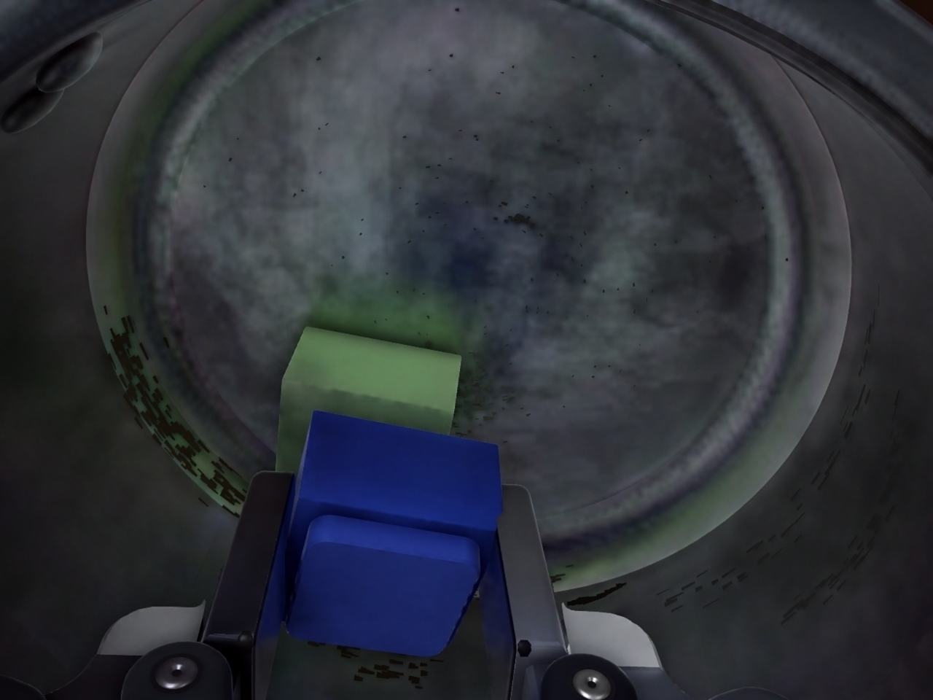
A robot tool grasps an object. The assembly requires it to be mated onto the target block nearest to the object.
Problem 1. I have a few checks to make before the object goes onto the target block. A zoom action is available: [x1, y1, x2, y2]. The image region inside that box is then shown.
[170, 270, 600, 700]
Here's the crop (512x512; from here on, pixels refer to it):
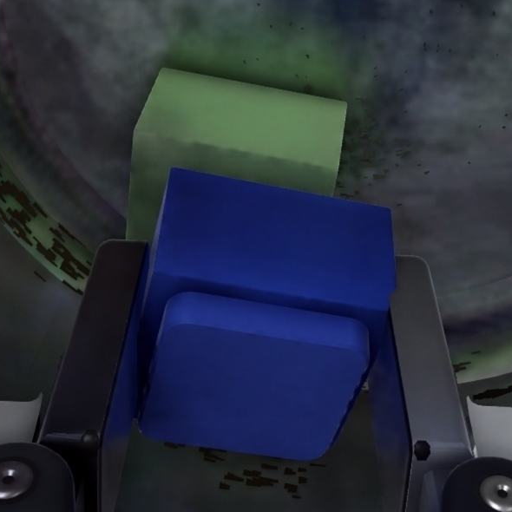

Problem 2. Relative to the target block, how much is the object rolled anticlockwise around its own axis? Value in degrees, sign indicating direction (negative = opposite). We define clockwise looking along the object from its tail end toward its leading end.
-6

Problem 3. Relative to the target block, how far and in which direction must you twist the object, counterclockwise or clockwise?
Twist it 6° counterclockwise.

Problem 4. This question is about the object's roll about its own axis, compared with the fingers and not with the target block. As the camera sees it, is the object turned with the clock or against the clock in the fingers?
with

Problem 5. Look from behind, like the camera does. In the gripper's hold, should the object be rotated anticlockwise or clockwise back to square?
It should be rotated anticlockwise by 10 degrees.

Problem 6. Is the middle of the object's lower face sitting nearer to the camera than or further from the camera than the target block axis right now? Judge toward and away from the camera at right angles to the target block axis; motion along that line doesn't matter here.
nearer

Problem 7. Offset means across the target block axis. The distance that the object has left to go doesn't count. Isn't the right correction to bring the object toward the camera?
No

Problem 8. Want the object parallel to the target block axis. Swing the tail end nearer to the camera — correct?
yes

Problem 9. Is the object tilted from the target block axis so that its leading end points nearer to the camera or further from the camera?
nearer

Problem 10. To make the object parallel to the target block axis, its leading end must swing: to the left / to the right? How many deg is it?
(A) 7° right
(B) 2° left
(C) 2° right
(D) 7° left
A

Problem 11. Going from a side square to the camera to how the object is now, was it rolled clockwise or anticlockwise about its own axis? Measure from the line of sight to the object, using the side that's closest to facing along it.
clockwise
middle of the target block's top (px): (224, 229)
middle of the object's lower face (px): (258, 260)
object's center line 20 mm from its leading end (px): (251, 374)
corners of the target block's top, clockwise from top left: (132, 128), (340, 167), (307, 319), (119, 285)
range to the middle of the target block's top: 16.7 cm
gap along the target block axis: 11.0 mm
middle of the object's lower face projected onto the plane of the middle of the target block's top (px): (268, 214)
